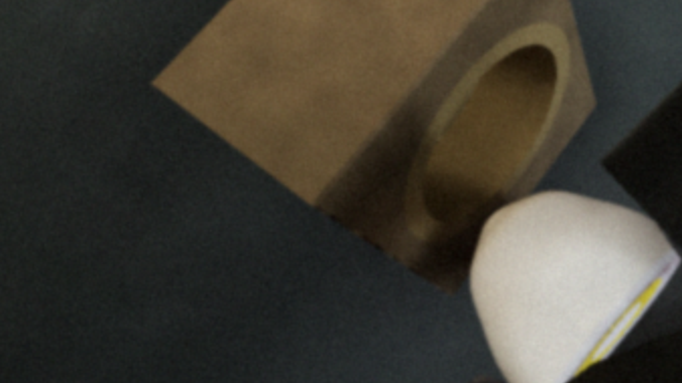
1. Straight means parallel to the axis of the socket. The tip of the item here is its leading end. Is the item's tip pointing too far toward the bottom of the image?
No

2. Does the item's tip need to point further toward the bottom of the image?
Yes

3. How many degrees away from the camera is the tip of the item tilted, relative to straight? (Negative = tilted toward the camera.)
-3°

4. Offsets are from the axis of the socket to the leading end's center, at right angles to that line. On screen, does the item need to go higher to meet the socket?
Yes

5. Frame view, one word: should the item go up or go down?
up

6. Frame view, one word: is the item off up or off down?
down
